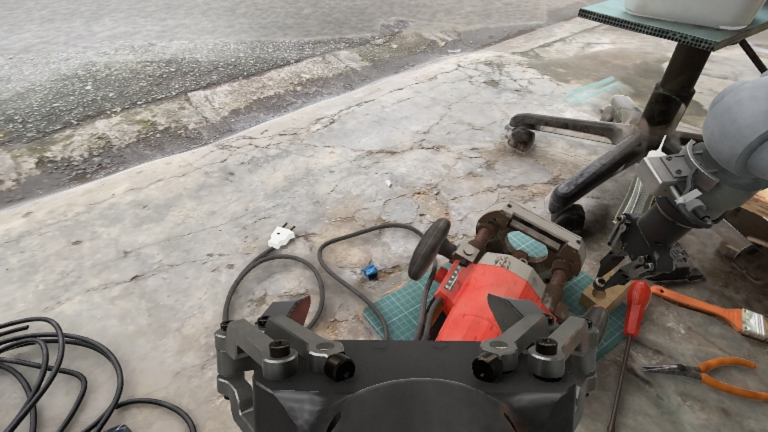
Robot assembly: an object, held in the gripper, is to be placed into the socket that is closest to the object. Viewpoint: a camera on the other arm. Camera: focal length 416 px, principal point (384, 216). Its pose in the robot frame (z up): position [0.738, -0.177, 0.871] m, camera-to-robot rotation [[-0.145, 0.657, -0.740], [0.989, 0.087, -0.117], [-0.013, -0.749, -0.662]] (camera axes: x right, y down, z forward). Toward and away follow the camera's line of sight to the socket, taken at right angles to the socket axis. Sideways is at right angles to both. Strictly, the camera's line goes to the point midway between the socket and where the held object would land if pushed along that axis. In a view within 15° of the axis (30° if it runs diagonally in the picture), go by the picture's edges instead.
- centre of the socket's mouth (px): (599, 293)
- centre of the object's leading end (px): (599, 285)
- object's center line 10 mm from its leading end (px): (601, 282)
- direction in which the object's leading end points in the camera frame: [0.10, 0.62, 0.78]
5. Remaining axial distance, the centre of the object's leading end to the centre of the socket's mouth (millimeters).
Can't tell exactly from this far: about 2 to 79 mm. A closer look would help.
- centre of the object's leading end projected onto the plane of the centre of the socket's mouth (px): (597, 294)
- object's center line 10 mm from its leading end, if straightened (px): (599, 282)
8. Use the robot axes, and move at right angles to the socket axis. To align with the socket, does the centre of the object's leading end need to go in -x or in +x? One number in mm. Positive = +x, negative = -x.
-1
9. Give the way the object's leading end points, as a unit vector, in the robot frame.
[-0.19, 0.06, -0.98]
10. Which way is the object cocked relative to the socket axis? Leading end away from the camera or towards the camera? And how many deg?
Unclear from this view: somewhere between 17.0 deg towards and 15.0 deg away. I'd look again from closer, or from another side.
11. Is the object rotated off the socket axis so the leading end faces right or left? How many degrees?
9.5 deg left
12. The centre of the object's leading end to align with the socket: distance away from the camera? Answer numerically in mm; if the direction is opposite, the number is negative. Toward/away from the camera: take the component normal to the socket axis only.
+2
